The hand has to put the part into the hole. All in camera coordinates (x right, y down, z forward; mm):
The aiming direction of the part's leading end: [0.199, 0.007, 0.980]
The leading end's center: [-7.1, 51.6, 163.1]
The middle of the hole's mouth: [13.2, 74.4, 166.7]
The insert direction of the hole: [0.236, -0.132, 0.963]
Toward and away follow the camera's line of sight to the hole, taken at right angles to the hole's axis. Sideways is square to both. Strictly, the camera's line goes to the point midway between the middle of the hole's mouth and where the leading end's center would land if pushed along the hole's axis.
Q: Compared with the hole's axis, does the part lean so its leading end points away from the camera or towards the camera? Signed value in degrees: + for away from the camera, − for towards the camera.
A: 8

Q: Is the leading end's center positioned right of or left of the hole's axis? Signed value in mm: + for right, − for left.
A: -26.7

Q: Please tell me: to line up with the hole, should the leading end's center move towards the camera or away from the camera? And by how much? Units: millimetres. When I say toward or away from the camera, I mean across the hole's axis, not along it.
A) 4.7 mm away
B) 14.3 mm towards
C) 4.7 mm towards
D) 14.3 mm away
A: D
